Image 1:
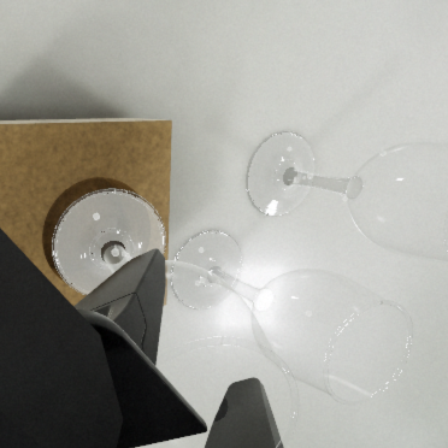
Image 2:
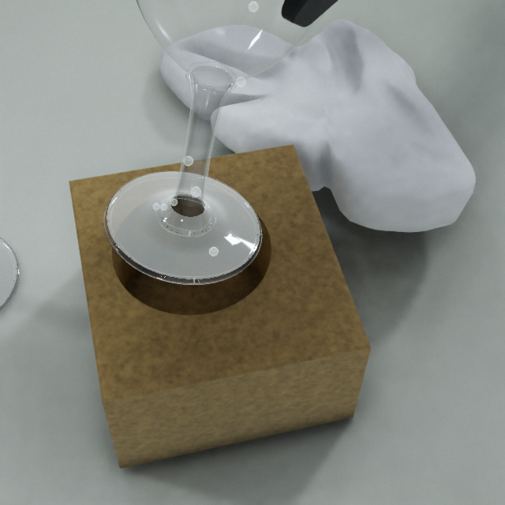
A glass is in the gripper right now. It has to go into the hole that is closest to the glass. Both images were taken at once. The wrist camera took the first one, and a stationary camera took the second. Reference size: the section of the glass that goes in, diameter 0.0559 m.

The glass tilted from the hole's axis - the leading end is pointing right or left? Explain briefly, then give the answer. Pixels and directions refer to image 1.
Leading end at (109, 244)
50 mm back along its center line: (130, 286)
If it were straight, that would be at (154, 273)
The difference has a component of 23.3 px left
At about 2.28 px/mm, that's 23.3 / 2.28 = 10.2 mm
Its tail end leans asin(10.2 / 50) = 12° that way, so its leading end points right
=> Right
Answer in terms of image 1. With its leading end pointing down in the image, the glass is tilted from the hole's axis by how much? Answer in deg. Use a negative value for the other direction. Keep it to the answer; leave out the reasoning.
-5
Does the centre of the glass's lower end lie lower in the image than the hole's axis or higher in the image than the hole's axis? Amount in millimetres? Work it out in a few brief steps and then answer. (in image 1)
Leading end at (109, 244), hole at (98, 235)
Gap along the axis ≈ 9.0 mm
Pushed straight in, it lands at (102, 240)
Its miss has a component of 5.2 px down in the image
Scale that way ≈ 1.96 px/mm
Offset = 5.2 / 1.96 = 2.7 mm
=> Lower, 2.7 mm
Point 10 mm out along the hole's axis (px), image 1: (105, 240)
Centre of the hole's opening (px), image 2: (191, 248)
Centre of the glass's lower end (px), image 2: (183, 227)
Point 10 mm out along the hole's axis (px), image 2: (190, 230)
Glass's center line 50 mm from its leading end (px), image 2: (206, 113)
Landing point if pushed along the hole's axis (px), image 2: (184, 243)
